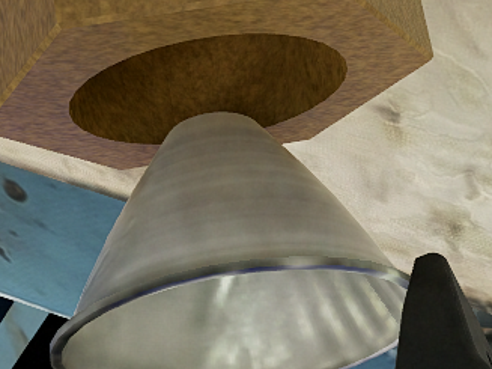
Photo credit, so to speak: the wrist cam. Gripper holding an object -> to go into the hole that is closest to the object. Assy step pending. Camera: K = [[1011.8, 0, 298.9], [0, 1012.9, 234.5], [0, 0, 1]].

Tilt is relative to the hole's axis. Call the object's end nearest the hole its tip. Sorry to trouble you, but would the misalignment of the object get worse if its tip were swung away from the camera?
Yes

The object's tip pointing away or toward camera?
away

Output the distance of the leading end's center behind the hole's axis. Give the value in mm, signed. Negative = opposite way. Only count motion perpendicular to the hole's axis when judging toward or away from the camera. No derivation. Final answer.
10.8

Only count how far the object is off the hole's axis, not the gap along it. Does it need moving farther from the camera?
No.

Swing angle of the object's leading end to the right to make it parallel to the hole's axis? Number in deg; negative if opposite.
-1

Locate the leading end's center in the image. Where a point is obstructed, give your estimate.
(213, 137)

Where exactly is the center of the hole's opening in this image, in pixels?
(210, 95)

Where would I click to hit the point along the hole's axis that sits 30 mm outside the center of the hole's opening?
(249, 315)

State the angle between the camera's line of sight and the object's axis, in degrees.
60°

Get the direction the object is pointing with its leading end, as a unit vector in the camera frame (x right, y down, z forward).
[-0.16, -0.90, 0.41]

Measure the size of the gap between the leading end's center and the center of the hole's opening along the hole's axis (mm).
2.3 mm

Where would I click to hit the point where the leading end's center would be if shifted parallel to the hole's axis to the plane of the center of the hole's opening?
(211, 122)
